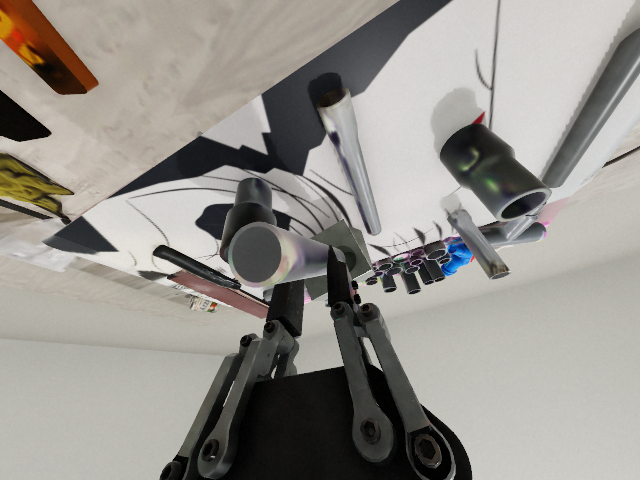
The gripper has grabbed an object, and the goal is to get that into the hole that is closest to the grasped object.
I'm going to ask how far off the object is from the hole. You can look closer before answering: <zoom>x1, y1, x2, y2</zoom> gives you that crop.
<zoom>290, 210, 390, 310</zoom>
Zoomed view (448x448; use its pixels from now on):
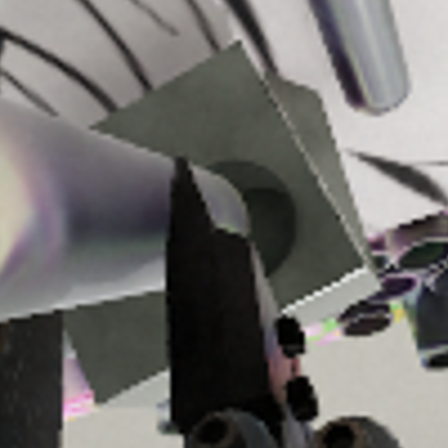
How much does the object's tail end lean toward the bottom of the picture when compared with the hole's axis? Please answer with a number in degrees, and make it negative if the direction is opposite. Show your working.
Leading end at [193, 225]
50 mm back along its center line: [135, 220]
If it were straight, that would be at [123, 180]
The difference has a component of 40.1 px toward the bottom of the picture
At about 5.34 px/mm, that's 40.1 / 5.34 = 7.5 mm
Its tail end leans asin(7.5 / 50) = 9° that way, so its leading end points toward the top of the picture
So: +9
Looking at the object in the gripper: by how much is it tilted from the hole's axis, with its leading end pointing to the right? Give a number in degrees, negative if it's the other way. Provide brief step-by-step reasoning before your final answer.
Leading end at [193, 225]
50 mm back along its center line: [135, 220]
If it were straight, that would be at [123, 180]
The difference has a component of 11.0 px to the right
At about 5.15 px/mm, that's 11.0 / 5.15 = 2.1 mm
Its tail end leans asin(2.1 / 50) = 2° that way, so its leading end points to the left
So: -2
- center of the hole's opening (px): [232, 222]
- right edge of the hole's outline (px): [297, 219]
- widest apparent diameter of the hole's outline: 130 px
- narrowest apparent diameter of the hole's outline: 125 px
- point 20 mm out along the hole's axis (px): [211, 207]
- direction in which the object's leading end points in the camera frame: [0.27, 0.11, 0.96]
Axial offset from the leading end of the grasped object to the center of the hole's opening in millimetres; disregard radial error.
Hard to tell at this size: roughly 0 to 18 mm. A closer look would settle it.
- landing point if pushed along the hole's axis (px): [199, 228]
